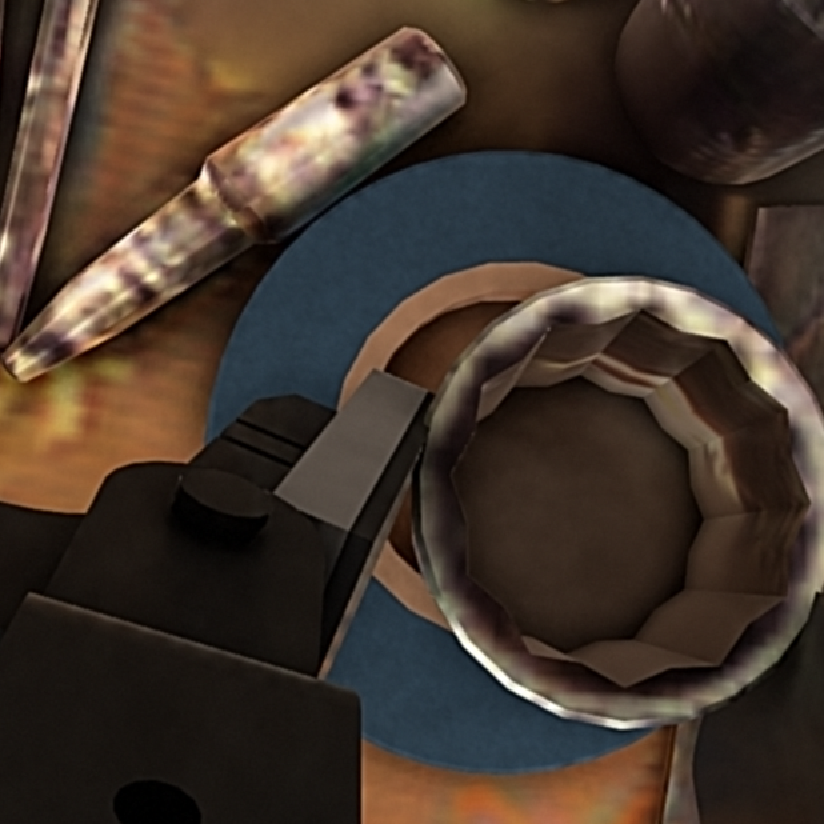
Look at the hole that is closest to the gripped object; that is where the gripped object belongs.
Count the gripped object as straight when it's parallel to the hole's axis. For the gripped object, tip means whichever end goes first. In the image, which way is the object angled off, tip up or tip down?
Tip down

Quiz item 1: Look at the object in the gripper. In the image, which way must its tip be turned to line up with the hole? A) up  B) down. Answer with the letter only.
A

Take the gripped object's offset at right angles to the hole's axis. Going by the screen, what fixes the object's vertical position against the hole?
Bring it higher

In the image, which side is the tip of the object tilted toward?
Right

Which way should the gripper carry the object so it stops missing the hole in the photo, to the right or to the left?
It should carry it to the left.
